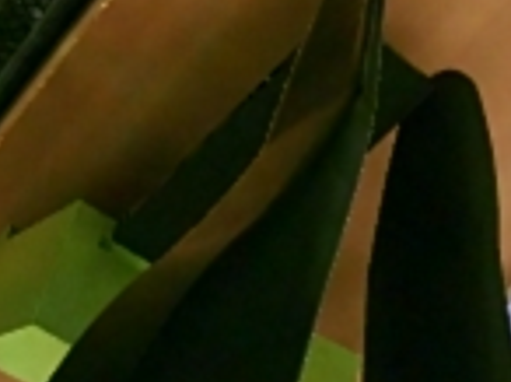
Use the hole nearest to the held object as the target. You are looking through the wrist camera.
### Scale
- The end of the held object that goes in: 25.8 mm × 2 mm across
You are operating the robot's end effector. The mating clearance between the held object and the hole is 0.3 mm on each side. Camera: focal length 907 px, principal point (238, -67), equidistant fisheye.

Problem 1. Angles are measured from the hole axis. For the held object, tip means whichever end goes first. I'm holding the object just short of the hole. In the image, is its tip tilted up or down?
Down

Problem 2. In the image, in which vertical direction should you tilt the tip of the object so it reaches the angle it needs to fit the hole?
Up

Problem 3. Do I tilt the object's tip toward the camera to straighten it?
No.
